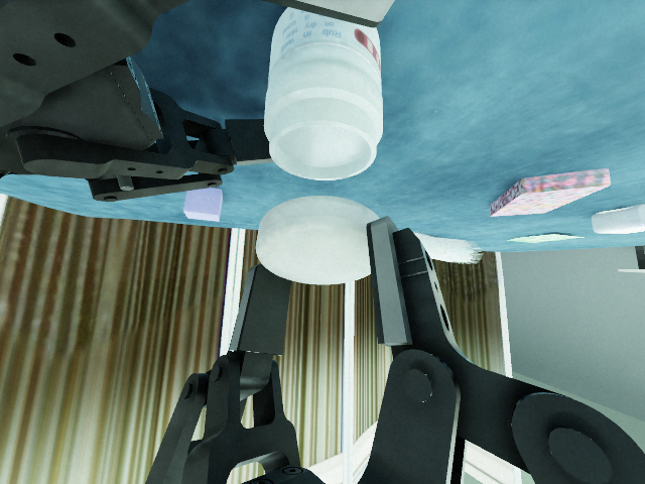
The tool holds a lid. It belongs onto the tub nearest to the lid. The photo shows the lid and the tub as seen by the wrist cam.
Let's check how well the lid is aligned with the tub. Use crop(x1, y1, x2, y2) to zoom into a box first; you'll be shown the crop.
crop(220, 50, 430, 260)
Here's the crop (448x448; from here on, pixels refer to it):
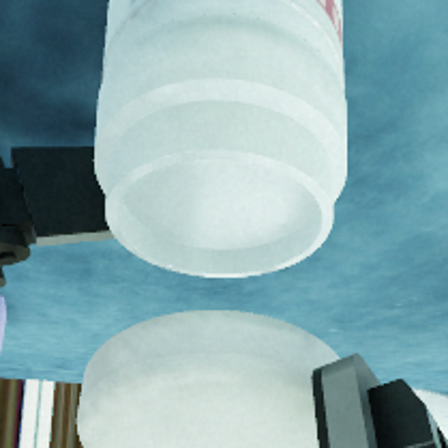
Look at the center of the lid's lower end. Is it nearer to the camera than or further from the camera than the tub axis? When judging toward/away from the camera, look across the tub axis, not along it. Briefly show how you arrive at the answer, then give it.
Leading end at (216, 402), tub at (219, 230)
Gap along the axis ≈ 32.9 mm
Pushed straight on, it lands at (221, 256)
Its miss has a component of 26.7 px further from the camera
Scale that way ≈ 2.39 px/mm
Offset = 26.7 / 2.39 = 11.2 mm
=> further
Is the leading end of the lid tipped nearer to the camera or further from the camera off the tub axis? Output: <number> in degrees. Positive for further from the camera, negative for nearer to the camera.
25
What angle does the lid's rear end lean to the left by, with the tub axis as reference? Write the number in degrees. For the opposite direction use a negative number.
0
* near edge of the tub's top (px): (220, 150)
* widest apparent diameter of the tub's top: 226 px
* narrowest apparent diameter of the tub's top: 126 px
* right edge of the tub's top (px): (329, 233)
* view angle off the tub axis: 60°
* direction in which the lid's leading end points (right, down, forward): [0.02, -0.84, 0.54]
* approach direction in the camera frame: [0.03, -0.99, 0.13]
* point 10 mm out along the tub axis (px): (217, 278)
